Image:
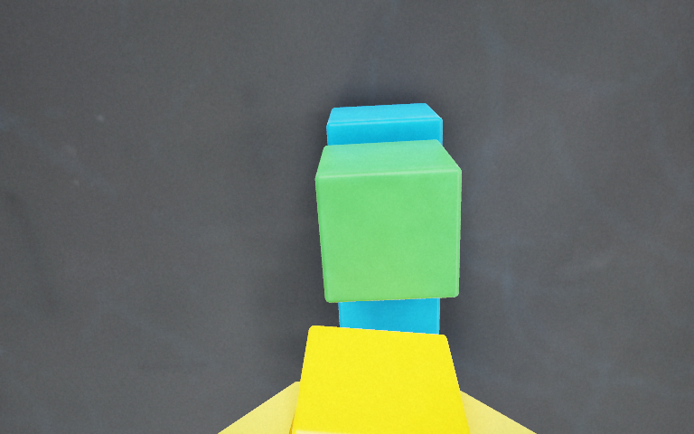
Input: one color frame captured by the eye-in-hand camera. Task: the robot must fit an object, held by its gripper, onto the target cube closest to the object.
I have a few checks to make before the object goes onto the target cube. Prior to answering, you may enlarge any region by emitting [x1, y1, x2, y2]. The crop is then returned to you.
[220, 134, 520, 434]
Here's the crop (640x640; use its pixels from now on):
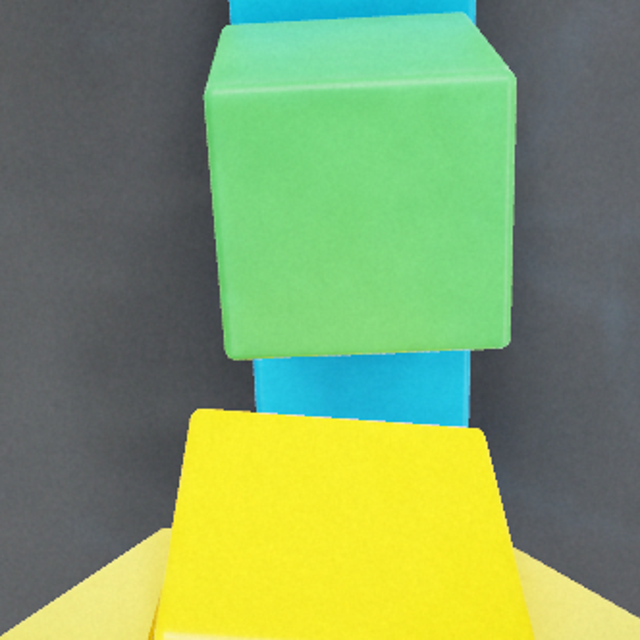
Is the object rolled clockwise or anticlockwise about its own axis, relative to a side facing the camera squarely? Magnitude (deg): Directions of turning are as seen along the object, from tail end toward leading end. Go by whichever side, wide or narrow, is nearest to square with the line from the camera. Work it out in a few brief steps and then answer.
Across its leading end, its midline runs from (187, 518) to (465, 538)
Square to the camera, that would run from (187, 529) to (466, 526)
So it's rolled about 6° clockwise
Final answer: clockwise, 6°
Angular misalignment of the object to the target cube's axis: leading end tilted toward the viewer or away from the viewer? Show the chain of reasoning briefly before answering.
If it were straight, the object would be seen about 39° from end-on
It's seen about 42° from end-on
Its tail end leans 42 - 39 = 3° away from the viewer, so its leading end points toward the viewer
Final answer: toward
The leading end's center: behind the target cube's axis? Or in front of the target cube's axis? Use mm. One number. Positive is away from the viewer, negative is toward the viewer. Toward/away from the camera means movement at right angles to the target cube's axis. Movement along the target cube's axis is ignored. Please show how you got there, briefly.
Leading end at (326, 528), target cube at (362, 368)
Gap along the axis ≈ 33.6 mm
Pushed straight on, it lands at (317, 366)
Its miss has a component of 5.5 px toward the viewer
Scale that way ≈ 6.33 px/mm
Offset = 5.5 / 6.33 = 0.9 mm
Final answer: -0.9
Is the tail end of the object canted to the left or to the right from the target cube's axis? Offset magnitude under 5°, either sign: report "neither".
neither
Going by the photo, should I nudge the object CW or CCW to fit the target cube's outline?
Nudge it 6° CCW.
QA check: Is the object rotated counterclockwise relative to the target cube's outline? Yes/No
No
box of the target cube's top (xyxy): [246, 265, 474, 464]
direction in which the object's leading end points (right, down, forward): [0.03, -0.40, 0.92]
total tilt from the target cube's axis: 3°
